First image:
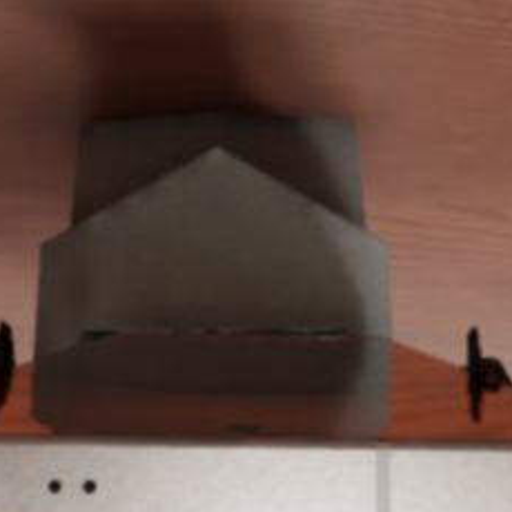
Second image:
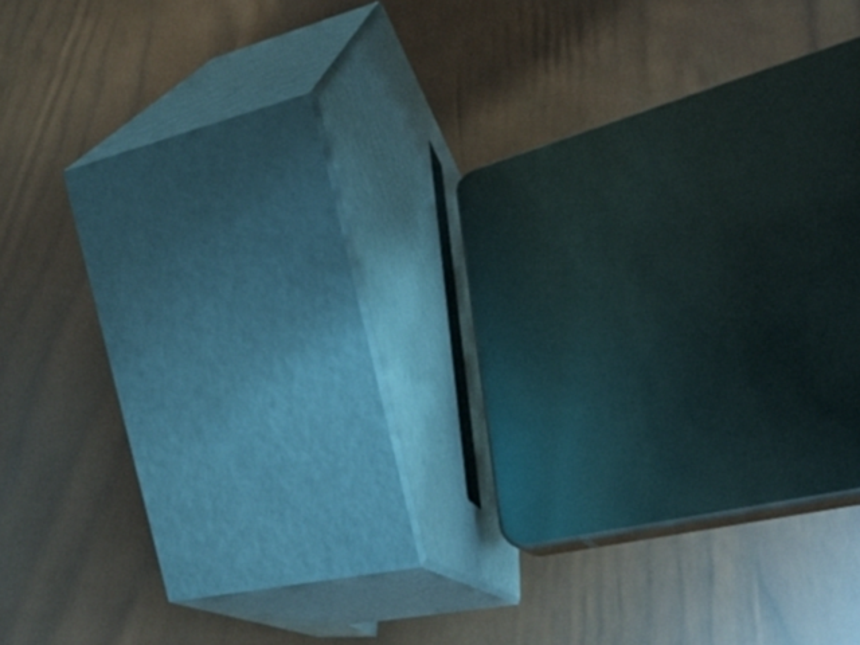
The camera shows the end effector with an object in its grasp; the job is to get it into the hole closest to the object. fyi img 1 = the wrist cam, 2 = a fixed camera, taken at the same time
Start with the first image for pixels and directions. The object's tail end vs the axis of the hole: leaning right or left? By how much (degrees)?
left, 0.5 deg
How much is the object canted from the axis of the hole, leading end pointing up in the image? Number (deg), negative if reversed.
5.0
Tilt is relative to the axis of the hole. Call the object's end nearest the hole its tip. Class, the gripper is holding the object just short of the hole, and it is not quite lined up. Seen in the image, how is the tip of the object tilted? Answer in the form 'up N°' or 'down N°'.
up 5.0°
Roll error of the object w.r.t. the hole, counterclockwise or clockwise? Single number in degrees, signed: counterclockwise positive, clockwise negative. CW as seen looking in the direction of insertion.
-1.4
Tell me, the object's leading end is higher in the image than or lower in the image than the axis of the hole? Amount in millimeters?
lower, 0.4 mm
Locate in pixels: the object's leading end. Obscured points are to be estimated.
(249, 348)
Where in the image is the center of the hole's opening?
(214, 346)
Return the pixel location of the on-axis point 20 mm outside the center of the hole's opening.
(211, 345)
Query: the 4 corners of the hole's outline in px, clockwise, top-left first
(81, 330), (346, 328), (347, 363), (79, 365)
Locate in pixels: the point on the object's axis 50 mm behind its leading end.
(248, 365)
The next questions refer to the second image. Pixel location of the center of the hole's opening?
(452, 305)
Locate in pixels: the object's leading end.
(480, 346)
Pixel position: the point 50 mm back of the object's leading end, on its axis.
(760, 273)
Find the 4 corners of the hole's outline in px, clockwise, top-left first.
(428, 137), (441, 165), (481, 510), (467, 499)
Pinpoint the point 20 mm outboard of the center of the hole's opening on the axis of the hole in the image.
(552, 283)
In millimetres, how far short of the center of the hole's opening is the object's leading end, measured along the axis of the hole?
4.7 mm
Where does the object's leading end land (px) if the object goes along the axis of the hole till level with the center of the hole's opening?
(457, 351)
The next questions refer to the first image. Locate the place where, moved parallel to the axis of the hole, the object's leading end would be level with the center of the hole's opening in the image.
(248, 348)
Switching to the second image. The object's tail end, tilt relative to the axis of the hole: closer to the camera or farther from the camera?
closer
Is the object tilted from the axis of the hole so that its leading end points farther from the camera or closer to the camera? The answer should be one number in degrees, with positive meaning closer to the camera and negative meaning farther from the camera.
-4.2
